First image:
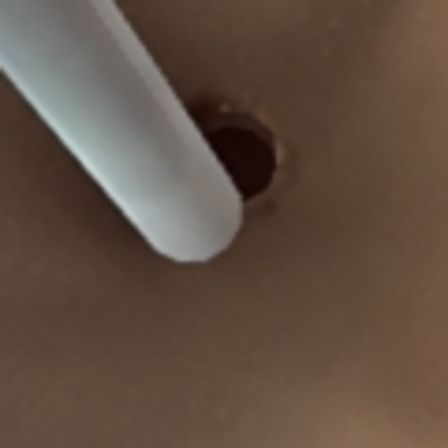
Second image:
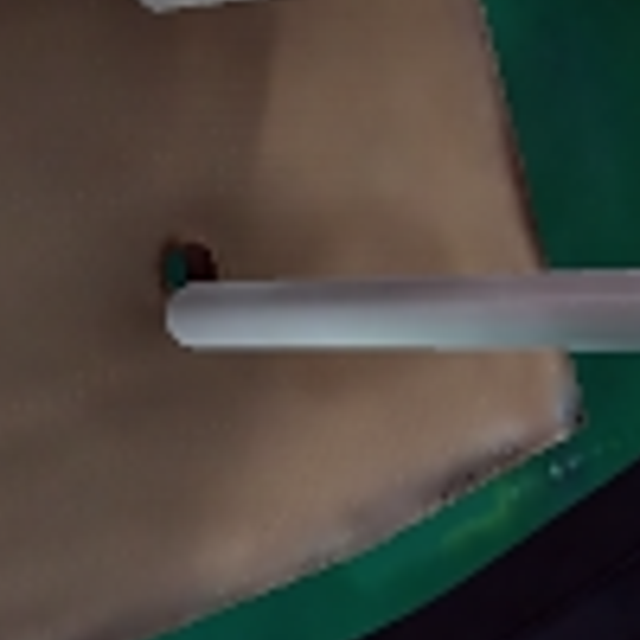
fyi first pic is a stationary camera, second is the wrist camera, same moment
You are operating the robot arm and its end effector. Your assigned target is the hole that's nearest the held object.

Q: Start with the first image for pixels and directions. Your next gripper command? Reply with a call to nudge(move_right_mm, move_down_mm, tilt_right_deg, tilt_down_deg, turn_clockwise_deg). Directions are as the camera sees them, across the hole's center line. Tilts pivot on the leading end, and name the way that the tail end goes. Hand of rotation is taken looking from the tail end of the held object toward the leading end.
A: nudge(1.6, -3.0, 7, 2, 0)
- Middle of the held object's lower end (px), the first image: [194, 215]
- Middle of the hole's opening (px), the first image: [230, 157]
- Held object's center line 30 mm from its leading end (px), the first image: [76, 58]
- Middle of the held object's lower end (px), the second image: [189, 315]
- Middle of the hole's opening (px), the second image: [191, 271]
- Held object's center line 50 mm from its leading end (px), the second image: [561, 310]
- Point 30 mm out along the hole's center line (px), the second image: [438, 263]
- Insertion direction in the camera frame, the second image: [-0.66, 0.04, 0.75]
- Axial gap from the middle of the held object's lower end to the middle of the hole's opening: 0.8 mm
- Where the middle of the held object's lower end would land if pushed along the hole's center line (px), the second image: [183, 315]
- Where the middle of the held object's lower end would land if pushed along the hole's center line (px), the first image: [194, 218]
